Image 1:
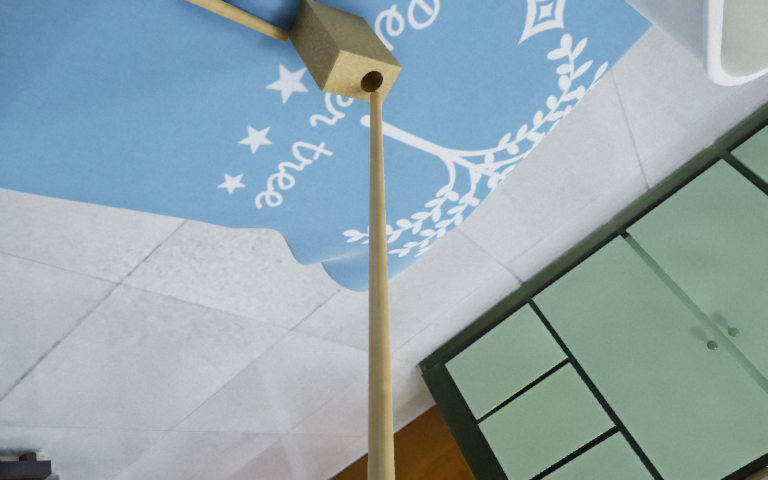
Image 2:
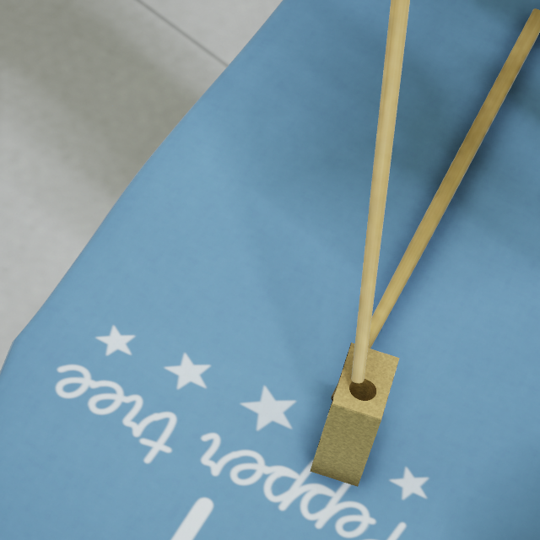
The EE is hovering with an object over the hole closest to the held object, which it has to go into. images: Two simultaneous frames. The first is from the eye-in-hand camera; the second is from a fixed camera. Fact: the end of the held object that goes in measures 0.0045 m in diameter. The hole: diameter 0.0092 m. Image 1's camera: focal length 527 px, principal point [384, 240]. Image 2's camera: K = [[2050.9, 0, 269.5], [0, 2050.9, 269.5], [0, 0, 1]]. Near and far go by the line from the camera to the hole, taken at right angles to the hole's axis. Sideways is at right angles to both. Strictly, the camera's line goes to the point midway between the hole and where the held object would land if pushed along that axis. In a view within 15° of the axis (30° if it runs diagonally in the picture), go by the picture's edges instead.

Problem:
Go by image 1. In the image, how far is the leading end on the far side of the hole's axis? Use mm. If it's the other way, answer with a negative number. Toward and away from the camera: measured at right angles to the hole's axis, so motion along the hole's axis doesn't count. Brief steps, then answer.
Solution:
Image 1: leading end at [375, 95], hole at [371, 81]
Image 2: leading end at [357, 381], hole at [362, 389]
Let g be the gap along the axis, d the offset away from image 1's camera, and s the offset to the right in image 1
s ≈ -1.7 mm
In image 1 it looks 4.6 mm out along the axis: 0.66 g + 0.75 d = 4.6
In image 2 it looks 2.1 mm out along the axis: 0.63 g - 0.66 d - 0.4 s = 2.1
Solving: g = 4.5 mm, d = 2.2 mm
Answer: 2.2

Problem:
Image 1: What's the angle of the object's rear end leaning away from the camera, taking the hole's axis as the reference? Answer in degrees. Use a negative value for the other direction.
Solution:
-12

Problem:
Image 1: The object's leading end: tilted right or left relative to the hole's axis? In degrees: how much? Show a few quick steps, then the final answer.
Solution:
Leading end at [375, 95]
50 mm back along its center line: [377, 190]
If it were straight, that would be at [437, 183]
The difference has a component of 52.7 px left
At about 3.15 px/mm, that's 52.7 / 3.15 = 16.7 mm
Its rear end leans asin(16.7 / 50) = 20° that way, so its leading end points right
Answer: 20° right
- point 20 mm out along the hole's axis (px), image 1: [394, 113]
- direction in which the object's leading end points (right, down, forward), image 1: [-0.02, -0.78, 0.63]
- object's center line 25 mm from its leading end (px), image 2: [365, 313]
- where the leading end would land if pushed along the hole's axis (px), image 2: [354, 389]
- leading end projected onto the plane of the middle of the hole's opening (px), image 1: [370, 88]
